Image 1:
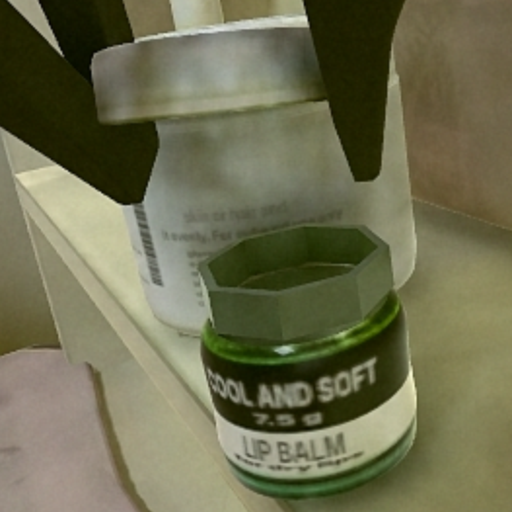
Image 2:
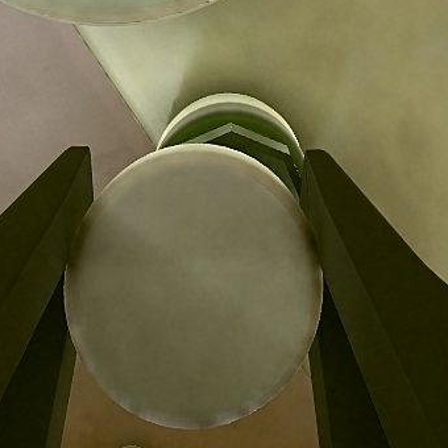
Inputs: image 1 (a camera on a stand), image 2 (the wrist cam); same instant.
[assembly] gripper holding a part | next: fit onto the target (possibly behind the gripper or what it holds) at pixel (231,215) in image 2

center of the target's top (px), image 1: (292, 255)
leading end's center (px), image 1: (227, 111)
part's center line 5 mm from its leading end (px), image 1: (222, 73)
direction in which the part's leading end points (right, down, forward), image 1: [0.11, 0.98, 0.14]
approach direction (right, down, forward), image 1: [0.11, 0.95, 0.30]
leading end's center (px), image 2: (195, 268)
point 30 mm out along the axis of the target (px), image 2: (238, 302)
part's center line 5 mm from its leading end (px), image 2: (194, 278)
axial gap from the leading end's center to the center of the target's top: 21.1 mm
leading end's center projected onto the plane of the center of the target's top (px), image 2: (198, 213)
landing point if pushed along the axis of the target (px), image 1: (254, 258)

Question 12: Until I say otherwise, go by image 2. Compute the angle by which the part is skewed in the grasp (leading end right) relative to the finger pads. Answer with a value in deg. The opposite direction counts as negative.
0

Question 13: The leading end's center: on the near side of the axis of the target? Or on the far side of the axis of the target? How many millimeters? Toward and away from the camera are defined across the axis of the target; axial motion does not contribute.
near side, 0.4 mm

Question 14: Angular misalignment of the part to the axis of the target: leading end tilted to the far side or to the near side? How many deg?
far side, 9°

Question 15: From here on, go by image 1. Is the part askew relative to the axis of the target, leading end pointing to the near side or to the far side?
near side
